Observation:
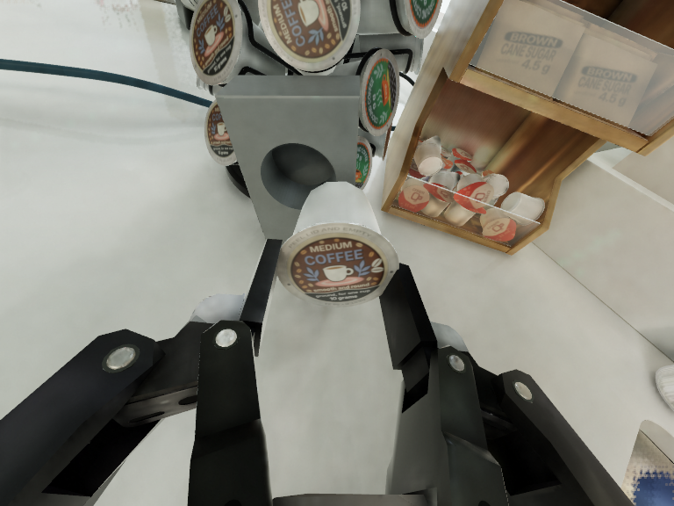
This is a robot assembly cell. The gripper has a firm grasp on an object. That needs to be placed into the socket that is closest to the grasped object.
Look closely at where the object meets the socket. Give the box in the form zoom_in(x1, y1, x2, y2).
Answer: zoom_in(190, 120, 470, 400)
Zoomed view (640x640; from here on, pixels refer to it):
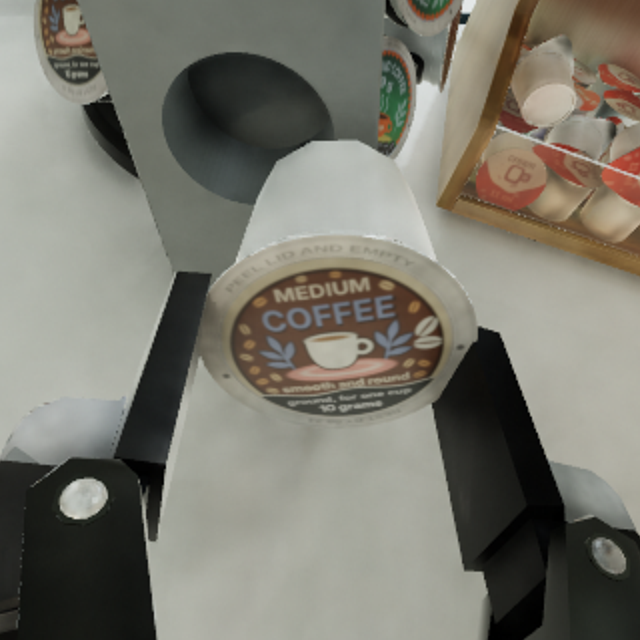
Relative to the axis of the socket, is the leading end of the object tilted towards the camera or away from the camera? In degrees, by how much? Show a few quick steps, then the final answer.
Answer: If it were straight, the object would be seen about 40° from end-on
It's seen about 33° from end-on
Its rear end leans 40 - 33 = 7° towards the camera, so its leading end points away from the camera
Answer: Away, 7 degrees
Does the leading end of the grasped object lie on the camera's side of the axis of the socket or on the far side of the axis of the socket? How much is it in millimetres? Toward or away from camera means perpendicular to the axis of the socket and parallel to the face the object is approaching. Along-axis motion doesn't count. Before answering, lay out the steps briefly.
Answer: Leading end at (336,208), socket at (249,138)
Gap along the axis ≈ 19.1 mm
Pushed straight in, it lands at (339,161)
Its miss has a component of 4.6 px away from the camera
Scale that way ≈ 3.25 px/mm
Offset = 4.6 / 3.25 = 1.4 mm
Answer: Far side, 1.4 mm
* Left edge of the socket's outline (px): (161,120)
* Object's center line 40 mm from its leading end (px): (336,327)
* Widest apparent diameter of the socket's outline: 178 px
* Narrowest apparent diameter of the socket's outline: 146 px
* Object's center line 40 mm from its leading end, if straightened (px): (325,343)
